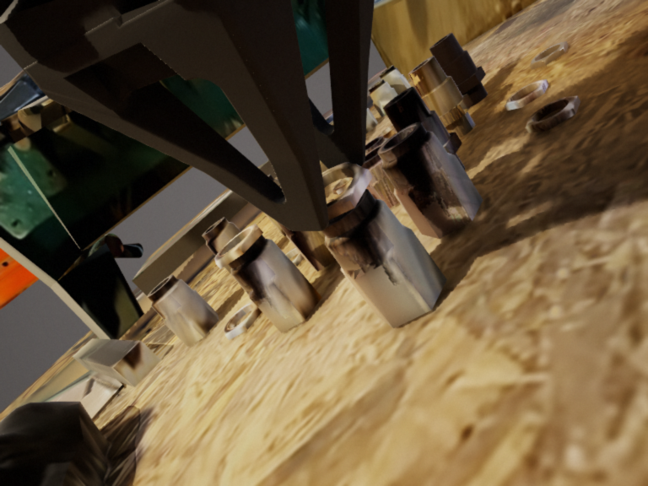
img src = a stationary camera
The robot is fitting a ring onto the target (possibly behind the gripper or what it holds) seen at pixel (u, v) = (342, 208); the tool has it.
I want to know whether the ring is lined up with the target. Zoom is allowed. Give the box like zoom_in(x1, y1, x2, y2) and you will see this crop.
zoom_in(270, 150, 390, 270)
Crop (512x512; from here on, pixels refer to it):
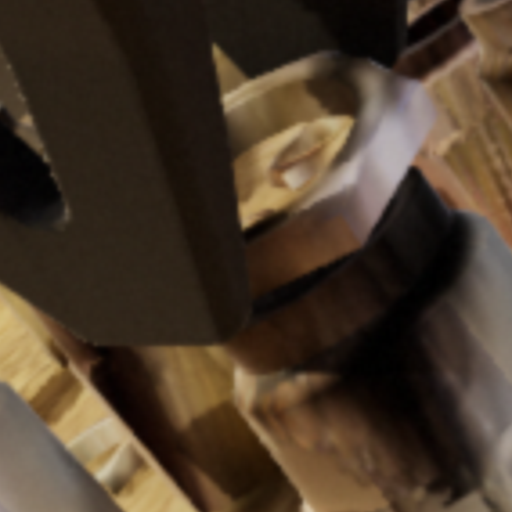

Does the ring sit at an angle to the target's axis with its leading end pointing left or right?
Left

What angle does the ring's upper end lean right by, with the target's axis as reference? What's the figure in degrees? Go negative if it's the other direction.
3

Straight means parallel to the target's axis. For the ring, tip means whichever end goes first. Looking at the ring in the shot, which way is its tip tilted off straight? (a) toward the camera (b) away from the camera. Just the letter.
b

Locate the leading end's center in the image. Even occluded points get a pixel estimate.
(273, 197)

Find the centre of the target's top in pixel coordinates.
(311, 248)

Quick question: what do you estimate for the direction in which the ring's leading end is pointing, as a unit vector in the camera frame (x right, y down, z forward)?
[0.51, 0.68, 0.52]

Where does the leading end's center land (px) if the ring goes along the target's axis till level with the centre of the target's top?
(312, 249)
